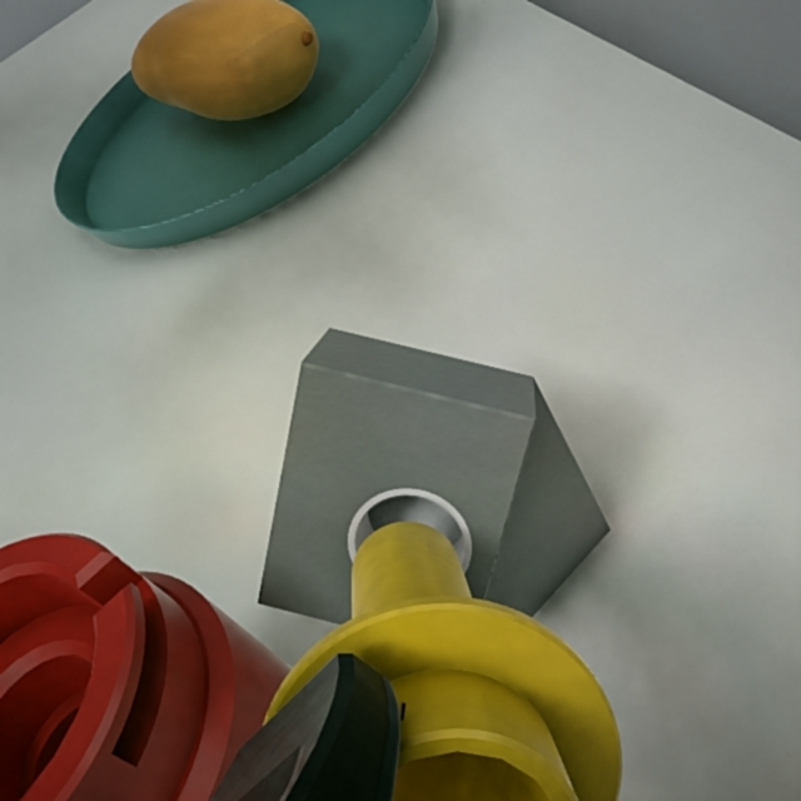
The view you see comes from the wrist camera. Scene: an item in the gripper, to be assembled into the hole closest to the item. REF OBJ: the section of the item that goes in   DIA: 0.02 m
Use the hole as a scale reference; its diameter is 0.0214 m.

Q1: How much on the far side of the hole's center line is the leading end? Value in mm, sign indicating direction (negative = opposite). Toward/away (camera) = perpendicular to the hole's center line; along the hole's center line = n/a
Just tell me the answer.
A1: 1

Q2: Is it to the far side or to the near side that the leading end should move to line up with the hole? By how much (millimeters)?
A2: Near side, 1 mm

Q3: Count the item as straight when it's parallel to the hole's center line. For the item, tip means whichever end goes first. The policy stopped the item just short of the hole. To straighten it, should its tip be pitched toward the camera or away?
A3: Its tip should be pitched toward the camera.

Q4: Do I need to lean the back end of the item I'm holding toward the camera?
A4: No.

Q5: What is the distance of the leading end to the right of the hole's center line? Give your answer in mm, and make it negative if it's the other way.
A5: 1

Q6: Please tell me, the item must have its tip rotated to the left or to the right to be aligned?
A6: To the right.

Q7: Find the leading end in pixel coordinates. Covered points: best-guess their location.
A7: [406, 572]

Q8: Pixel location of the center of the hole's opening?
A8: [409, 545]

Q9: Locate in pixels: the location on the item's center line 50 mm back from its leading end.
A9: [429, 711]

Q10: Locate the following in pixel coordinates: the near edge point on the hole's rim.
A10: [421, 496]

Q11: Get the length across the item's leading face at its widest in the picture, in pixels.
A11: 108 px

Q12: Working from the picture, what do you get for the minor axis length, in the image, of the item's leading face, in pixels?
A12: 102 px

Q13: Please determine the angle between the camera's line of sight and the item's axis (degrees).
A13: 21°

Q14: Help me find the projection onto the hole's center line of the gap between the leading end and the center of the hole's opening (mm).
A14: 9 mm

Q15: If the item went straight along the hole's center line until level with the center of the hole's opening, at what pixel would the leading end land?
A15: [411, 550]
